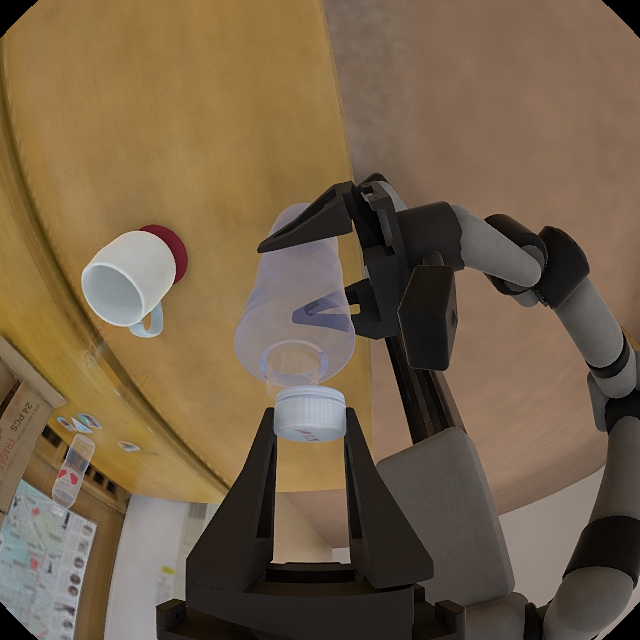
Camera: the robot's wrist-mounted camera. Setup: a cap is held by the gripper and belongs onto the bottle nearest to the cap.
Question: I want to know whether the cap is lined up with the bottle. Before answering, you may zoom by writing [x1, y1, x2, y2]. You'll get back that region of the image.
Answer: [230, 330, 390, 490]
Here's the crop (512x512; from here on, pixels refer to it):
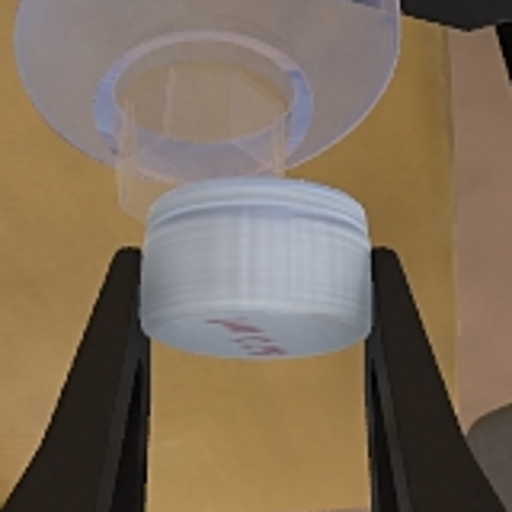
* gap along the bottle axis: 7 mm
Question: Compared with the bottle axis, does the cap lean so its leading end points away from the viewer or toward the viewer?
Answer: toward
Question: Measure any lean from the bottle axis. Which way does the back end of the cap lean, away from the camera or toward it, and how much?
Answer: Away from the camera, 18 degrees.
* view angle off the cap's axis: 70°
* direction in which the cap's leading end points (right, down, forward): [0.00, -0.81, 0.58]
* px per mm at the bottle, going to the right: 6.4
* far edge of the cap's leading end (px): (253,250)
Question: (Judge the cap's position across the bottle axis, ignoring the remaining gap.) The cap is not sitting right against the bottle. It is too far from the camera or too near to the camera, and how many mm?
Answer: Too near to the camera, by 4 mm.
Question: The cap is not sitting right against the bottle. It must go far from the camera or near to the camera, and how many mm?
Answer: Far from the camera, by 4 mm.
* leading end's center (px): (257,216)
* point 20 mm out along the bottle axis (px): (193,299)
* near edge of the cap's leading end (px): (262,175)
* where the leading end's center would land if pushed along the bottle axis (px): (257,178)
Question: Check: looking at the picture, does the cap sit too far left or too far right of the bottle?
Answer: Too far right
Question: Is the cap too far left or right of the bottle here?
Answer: right
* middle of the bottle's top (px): (199,191)
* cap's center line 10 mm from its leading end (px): (256,281)
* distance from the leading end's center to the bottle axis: 10 mm
